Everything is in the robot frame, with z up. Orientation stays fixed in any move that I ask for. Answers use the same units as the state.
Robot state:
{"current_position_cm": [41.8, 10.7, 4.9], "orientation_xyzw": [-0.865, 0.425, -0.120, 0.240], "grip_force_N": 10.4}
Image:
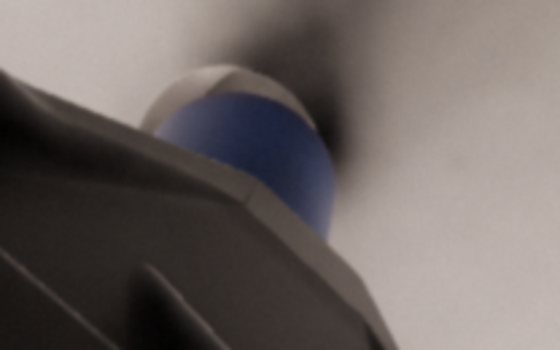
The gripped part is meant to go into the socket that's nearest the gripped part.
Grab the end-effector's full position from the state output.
[41.8, 10.7, 4.9]
